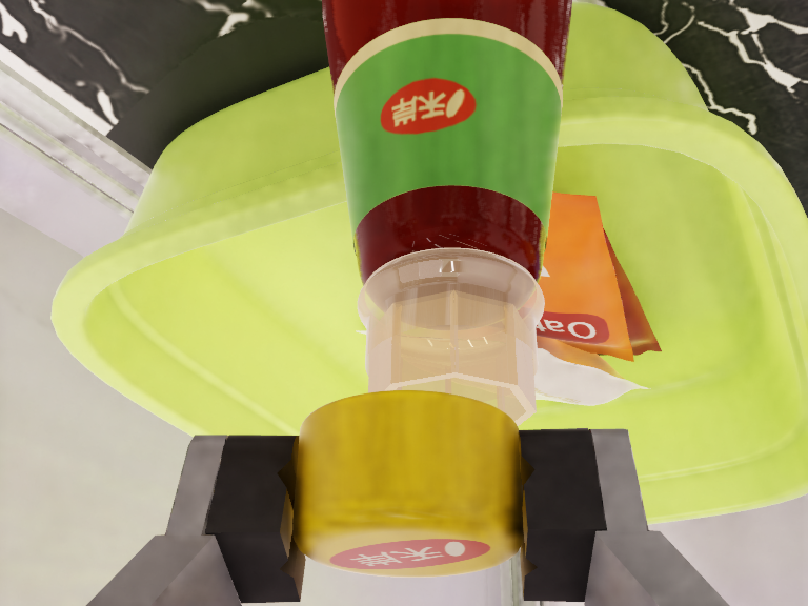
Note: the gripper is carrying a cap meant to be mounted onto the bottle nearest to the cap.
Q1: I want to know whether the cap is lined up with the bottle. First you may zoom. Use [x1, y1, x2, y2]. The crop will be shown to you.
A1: [90, 116, 580, 606]
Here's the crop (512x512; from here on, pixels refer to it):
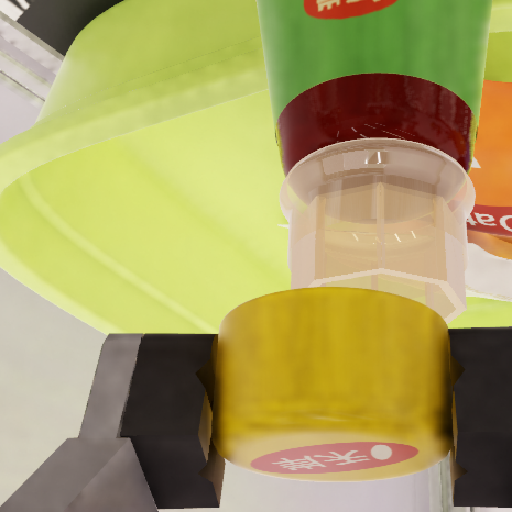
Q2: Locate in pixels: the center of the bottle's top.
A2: (379, 308)
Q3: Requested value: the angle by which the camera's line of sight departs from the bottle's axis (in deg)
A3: 65
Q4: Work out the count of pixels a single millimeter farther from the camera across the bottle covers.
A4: 2.9
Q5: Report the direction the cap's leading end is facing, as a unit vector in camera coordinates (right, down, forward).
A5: [0.01, -0.86, 0.50]
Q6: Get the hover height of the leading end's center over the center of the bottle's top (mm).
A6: 7
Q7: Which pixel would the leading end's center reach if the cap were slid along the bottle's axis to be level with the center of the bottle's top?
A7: (334, 287)
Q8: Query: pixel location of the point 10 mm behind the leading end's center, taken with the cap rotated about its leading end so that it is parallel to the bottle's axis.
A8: (332, 404)
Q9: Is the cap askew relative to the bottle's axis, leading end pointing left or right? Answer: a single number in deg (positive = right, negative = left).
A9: 0
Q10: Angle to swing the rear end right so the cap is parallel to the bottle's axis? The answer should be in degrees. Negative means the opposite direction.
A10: 0
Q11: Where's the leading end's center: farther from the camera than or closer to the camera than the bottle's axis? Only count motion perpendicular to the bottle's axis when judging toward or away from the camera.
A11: Closer
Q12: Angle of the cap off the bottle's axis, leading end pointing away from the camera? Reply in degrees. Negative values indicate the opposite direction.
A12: -1
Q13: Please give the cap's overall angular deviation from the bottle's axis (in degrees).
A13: 1
